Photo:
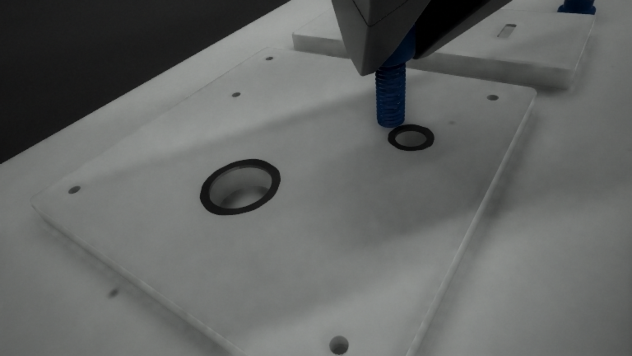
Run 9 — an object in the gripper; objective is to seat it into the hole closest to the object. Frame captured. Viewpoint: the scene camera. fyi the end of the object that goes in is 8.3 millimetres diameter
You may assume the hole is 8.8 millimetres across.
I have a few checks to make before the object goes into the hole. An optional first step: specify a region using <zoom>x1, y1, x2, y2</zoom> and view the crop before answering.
<zoom>340, 10, 490, 160</zoom>
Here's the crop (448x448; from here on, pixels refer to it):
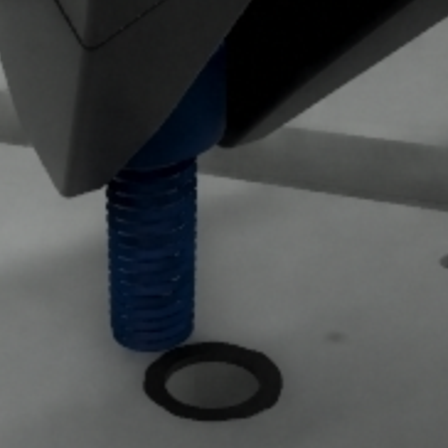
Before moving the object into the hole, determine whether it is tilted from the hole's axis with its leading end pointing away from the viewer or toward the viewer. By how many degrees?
0.3° toward
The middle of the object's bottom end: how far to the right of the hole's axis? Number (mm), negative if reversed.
-6
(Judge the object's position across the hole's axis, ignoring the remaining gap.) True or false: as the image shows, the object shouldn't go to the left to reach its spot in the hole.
True
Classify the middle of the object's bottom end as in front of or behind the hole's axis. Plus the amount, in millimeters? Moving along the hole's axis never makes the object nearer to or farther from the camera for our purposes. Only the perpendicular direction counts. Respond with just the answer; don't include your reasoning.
8 mm behind
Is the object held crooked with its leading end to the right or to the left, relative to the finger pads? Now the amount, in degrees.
0.0°
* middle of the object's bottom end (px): (151, 329)
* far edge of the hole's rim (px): (211, 353)
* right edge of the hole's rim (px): (260, 379)
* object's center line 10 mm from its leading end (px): (150, 239)
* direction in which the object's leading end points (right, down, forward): [0.13, 0.75, 0.64]
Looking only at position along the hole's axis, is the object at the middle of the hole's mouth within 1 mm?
yes
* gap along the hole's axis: 0 mm
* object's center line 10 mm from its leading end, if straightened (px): (150, 239)
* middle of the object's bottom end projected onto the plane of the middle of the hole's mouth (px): (151, 333)
